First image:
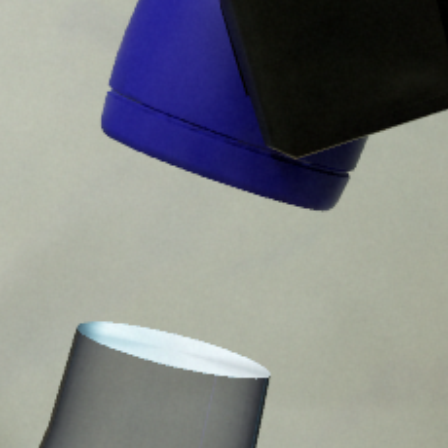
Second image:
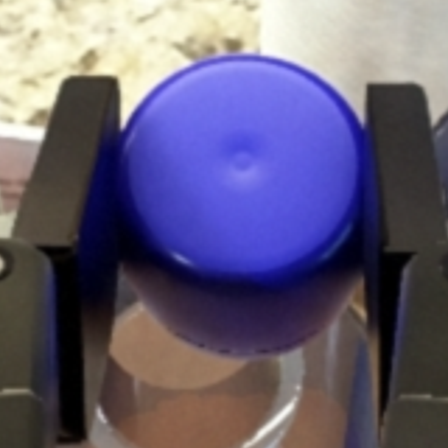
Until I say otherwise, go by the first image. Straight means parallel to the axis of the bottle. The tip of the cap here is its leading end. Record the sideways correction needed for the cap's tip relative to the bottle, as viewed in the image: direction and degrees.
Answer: Right, 6°
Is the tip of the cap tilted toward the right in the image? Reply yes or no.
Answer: no
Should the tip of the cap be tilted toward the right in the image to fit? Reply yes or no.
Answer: yes
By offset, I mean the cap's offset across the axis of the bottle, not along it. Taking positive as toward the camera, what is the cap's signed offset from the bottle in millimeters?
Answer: -8 mm
